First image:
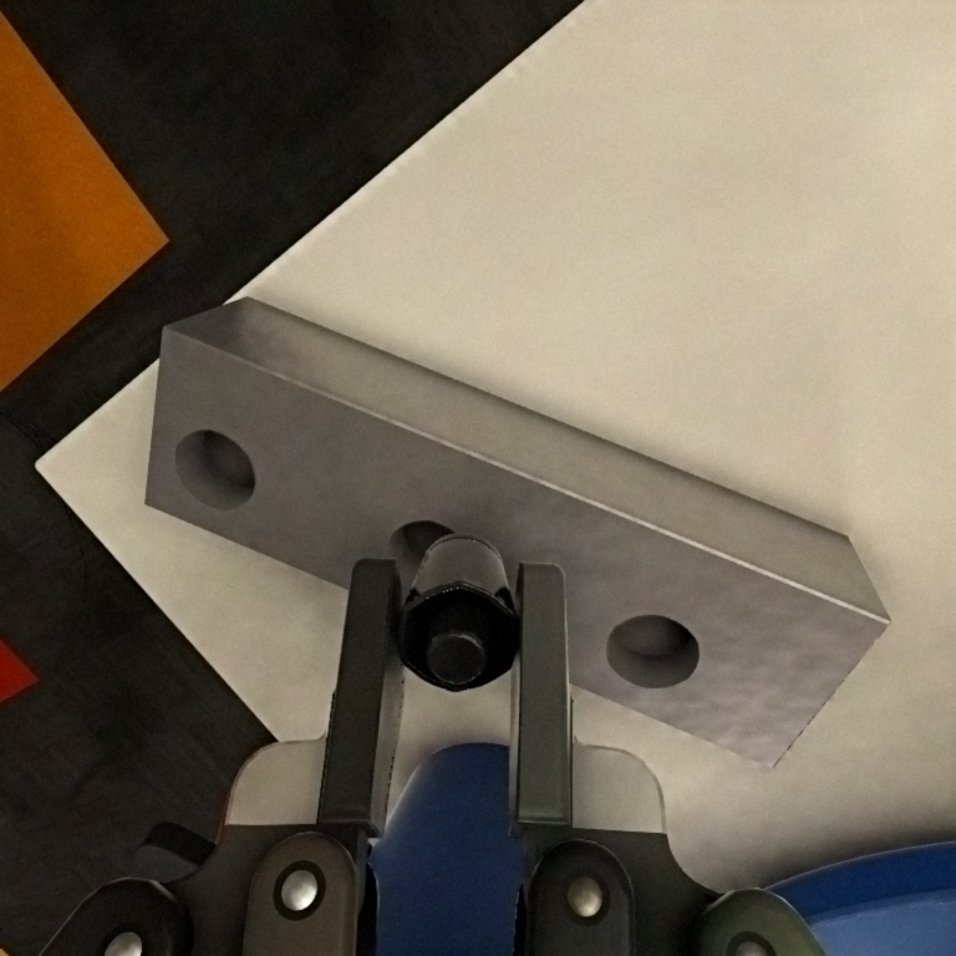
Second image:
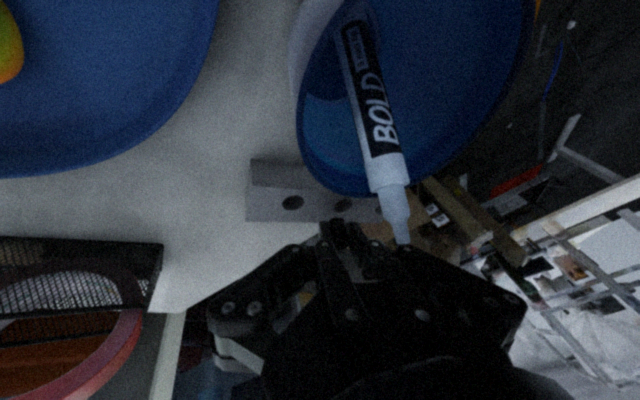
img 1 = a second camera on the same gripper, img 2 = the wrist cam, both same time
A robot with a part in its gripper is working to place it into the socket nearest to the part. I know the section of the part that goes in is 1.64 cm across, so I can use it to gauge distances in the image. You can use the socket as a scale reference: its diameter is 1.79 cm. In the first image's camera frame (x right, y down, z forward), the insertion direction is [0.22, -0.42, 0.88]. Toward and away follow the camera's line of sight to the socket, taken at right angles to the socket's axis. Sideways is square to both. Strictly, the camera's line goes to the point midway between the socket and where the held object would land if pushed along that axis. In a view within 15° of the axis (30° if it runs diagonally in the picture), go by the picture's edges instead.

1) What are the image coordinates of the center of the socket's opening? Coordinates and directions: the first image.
x=429, y=560
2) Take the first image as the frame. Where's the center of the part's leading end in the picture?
x=462, y=569
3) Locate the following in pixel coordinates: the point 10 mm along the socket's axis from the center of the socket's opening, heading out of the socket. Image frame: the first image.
x=414, y=587
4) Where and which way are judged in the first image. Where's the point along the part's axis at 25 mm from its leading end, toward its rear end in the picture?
x=457, y=648
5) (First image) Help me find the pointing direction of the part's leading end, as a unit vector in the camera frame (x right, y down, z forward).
[0.01, -0.33, 0.94]
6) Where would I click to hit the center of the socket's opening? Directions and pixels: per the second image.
x=343, y=206
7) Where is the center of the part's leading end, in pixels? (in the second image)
x=336, y=221
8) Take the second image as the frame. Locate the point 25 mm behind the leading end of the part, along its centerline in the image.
x=339, y=248
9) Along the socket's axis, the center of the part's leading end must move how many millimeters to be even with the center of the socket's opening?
11.2 mm
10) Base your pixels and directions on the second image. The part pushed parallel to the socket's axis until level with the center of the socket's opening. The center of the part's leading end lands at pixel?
x=332, y=211
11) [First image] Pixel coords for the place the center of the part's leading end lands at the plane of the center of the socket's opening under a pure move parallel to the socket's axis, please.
x=476, y=539
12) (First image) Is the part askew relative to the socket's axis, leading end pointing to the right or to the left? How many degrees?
Left, 9°
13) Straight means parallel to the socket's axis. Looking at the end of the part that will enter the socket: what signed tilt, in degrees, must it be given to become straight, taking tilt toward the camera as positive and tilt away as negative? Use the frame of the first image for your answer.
10°
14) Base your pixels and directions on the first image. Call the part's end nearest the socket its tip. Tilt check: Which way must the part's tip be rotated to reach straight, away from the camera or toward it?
The tip must be rotated 10° toward the camera.
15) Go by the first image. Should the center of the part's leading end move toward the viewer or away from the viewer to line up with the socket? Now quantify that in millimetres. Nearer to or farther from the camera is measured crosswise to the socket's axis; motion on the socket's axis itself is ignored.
Away, 9.4 mm
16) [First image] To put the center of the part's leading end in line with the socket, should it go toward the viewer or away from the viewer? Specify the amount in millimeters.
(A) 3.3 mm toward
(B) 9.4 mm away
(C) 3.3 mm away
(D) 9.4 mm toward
B
